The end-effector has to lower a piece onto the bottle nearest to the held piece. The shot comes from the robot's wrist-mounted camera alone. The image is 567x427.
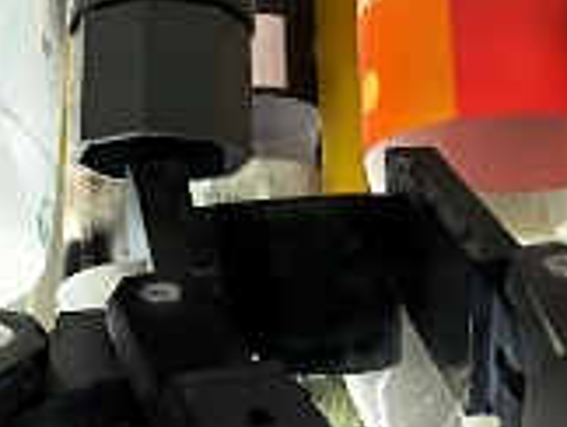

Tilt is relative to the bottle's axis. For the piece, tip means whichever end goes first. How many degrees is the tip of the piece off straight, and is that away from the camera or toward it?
12°, toward the camera
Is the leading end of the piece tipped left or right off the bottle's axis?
Left
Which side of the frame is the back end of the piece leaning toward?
Right
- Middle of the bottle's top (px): (158, 160)
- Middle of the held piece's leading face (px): (276, 202)
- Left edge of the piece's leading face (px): (163, 211)
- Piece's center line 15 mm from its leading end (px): (286, 304)
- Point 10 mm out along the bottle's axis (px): (158, 224)
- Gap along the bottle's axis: 6.3 mm
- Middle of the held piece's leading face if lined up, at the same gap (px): (158, 200)
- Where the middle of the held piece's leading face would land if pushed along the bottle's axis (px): (275, 162)
